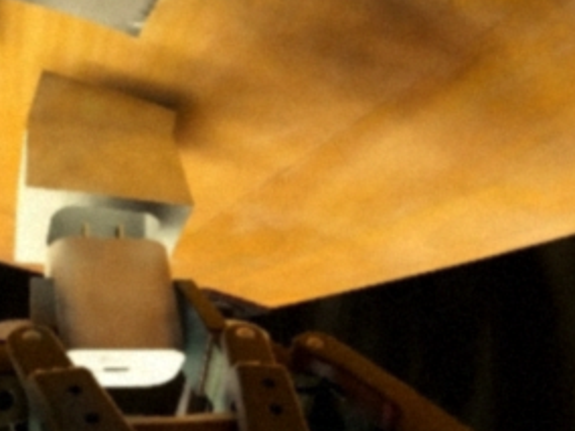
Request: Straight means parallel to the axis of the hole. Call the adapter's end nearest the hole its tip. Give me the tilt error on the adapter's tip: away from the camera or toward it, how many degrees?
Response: Toward the camera, 5°
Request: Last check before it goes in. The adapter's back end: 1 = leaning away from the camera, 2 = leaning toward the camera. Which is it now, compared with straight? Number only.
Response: 1
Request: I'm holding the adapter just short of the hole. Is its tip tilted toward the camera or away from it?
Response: Toward the camera.
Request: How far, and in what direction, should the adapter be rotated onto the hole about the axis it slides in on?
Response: 4 degrees clockwise
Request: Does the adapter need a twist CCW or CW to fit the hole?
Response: It needs a 4° twist CW.
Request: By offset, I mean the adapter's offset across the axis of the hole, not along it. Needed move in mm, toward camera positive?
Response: -9.2 mm
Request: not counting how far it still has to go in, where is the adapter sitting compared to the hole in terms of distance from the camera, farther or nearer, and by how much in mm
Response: nearer, 9.2 mm
